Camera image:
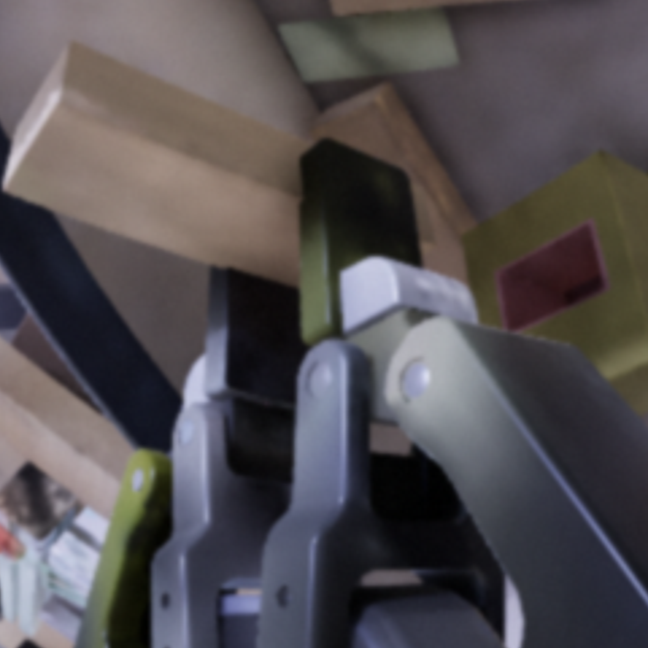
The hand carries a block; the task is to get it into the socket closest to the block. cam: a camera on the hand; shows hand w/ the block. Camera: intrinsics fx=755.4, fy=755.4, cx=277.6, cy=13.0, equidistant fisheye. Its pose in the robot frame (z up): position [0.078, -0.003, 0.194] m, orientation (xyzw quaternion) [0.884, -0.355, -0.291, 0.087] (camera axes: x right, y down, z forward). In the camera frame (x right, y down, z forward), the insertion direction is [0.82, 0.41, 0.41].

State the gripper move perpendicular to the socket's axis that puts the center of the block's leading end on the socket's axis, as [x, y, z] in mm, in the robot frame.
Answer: [15.3, -3.6, 5.4]
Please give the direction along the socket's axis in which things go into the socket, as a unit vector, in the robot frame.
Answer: [0.00, -0.83, -0.55]
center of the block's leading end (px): (389, 249)
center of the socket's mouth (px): (548, 280)
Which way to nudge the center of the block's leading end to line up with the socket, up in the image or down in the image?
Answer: up
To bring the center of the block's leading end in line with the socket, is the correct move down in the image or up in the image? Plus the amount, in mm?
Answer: up, 3.9 mm
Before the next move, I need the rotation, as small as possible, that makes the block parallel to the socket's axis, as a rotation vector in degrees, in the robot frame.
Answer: [1, 1, -1]
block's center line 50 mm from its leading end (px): (169, 171)
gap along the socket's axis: 31.7 mm
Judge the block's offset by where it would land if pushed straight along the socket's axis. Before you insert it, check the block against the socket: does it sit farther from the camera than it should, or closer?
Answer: Farther
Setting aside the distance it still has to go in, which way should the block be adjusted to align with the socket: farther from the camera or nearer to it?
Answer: Nearer
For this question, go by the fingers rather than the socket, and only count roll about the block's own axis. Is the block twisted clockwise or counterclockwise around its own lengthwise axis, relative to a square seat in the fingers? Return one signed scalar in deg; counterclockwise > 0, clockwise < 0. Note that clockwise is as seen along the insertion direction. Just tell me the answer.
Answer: 6
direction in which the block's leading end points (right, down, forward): [0.83, 0.41, 0.39]
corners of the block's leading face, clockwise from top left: (347, 250), (424, 186), (438, 246), (355, 308)
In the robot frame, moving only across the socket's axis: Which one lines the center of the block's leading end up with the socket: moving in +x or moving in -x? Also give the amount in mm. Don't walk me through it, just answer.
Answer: +x, 15.3 mm
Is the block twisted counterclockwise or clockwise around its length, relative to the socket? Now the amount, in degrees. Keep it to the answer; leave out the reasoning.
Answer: counterclockwise, 8°
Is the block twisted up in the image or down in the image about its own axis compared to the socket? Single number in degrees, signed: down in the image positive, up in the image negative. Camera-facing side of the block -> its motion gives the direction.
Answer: -8
